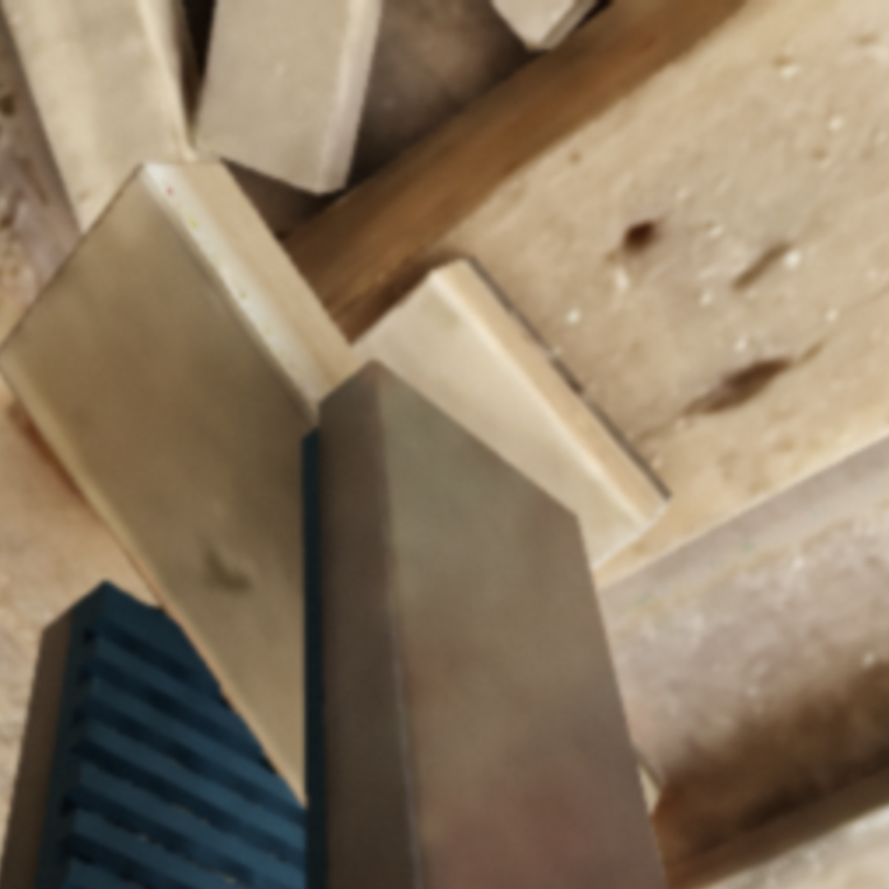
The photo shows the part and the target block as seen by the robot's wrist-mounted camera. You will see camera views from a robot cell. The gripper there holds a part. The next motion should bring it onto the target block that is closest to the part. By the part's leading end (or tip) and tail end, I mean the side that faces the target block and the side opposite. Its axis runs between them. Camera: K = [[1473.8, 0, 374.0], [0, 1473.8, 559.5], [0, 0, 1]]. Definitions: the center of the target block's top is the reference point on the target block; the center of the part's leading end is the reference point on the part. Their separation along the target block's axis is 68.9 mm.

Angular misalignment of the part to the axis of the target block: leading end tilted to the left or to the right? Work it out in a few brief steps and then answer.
Leading end at (310, 492)
10 mm back along its center line: (252, 516)
If it were straight, that would be at (257, 526)
The difference has a component of 4.3 px to the left
At about 11.13 px/mm, that's 4.3 / 11.13 = 0.4 mm
Its tail end leans asin(0.4 / 10) = 2° that way, so its leading end points to the right
Answer: Right
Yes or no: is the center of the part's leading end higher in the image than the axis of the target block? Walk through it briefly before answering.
Leading end at (310, 492), target block at (475, 452)
Gap along the axis ≈ 68.9 mm
Pushed straight on, it lands at (542, 342)
Its miss has a component of 115.9 px toward the top of the picture
Scale that way ≈ 7.52 px/mm
Offset = 115.9 / 7.52 = 15.4 mm
Answer: Yes
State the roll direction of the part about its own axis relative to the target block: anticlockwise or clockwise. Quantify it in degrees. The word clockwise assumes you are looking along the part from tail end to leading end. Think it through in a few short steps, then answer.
Across its leading end, its midline runs from (139, 244) to (485, 745)
Matched to the target block, that would run from (129, 255) to (496, 738)
So it's rolled about 3° clockwise
Answer: Clockwise, 3 degrees
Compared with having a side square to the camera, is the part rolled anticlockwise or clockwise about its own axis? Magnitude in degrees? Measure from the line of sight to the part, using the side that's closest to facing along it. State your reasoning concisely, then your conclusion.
Across its leading end, its midline runs from (139, 244) to (485, 745)
Square to the camera, that would run from (189, 207) to (428, 771)
So it's rolled about 13° anticlockwise
Answer: Anticlockwise, 13 degrees
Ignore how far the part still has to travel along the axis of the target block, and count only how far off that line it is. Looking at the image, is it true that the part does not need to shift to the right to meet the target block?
Yes
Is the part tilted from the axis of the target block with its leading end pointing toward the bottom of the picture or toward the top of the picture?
Down
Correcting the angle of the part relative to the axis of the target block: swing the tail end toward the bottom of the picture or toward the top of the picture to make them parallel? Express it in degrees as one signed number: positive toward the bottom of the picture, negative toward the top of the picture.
5
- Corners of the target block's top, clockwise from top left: (309, 380), (432, 262), (653, 528), (516, 630)
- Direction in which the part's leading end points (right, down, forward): [0.43, -0.24, 0.87]
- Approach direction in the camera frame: [0.39, -0.32, 0.86]
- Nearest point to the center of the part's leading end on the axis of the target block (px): (229, 640)
